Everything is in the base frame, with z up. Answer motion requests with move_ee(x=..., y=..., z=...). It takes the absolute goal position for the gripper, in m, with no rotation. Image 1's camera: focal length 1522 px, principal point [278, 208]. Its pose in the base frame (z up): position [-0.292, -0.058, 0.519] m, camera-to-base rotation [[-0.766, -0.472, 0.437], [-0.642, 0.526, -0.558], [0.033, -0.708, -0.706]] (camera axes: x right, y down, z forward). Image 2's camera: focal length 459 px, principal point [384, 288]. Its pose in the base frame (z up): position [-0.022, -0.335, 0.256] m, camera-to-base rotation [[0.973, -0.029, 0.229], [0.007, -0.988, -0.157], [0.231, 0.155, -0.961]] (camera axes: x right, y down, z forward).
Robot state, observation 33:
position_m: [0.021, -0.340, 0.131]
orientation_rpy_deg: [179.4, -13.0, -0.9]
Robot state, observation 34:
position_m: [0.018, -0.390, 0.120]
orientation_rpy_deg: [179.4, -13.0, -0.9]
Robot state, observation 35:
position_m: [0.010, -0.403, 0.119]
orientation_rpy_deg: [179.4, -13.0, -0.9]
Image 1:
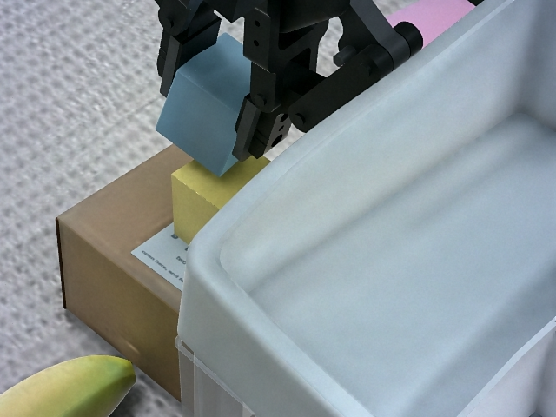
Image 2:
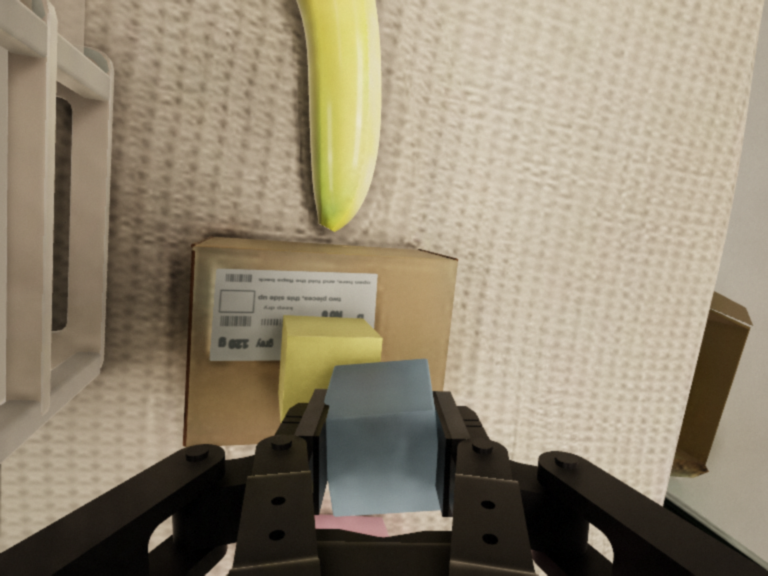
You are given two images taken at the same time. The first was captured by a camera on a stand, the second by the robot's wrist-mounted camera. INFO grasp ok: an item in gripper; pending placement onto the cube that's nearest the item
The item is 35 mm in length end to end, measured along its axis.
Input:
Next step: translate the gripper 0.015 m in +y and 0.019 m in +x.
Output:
move_ee(x=0.029, y=-0.388, z=0.119)

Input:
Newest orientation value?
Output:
[179.4, -13.0, -0.9]
